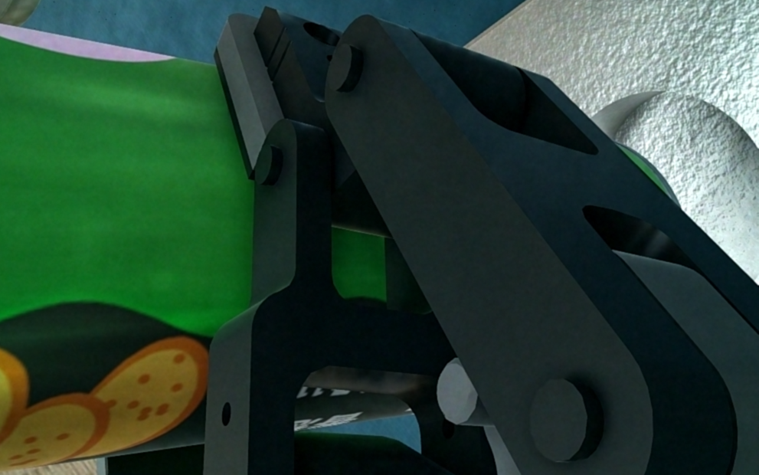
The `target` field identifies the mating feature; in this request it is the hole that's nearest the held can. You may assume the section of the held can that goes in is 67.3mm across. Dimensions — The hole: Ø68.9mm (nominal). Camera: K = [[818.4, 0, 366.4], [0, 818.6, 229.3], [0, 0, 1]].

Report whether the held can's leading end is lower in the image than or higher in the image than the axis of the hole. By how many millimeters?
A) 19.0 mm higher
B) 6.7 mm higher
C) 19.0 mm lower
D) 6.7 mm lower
D

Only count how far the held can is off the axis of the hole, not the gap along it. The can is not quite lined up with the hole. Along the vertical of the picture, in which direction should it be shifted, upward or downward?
Upward

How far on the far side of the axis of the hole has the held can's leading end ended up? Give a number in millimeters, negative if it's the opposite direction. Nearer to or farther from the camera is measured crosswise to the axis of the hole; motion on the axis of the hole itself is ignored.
3.3

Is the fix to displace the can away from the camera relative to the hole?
No

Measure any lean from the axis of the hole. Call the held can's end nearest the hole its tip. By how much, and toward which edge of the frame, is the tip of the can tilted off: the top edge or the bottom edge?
13° toward the bottom edge

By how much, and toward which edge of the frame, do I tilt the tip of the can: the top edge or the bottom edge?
13° toward the top edge
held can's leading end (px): [573, 262]
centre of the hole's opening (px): [656, 207]
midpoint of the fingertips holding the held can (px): [204, 208]
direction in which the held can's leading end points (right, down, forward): [0.77, 0.04, 0.64]
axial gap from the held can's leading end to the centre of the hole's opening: 44.6 mm
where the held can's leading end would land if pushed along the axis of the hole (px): [655, 231]
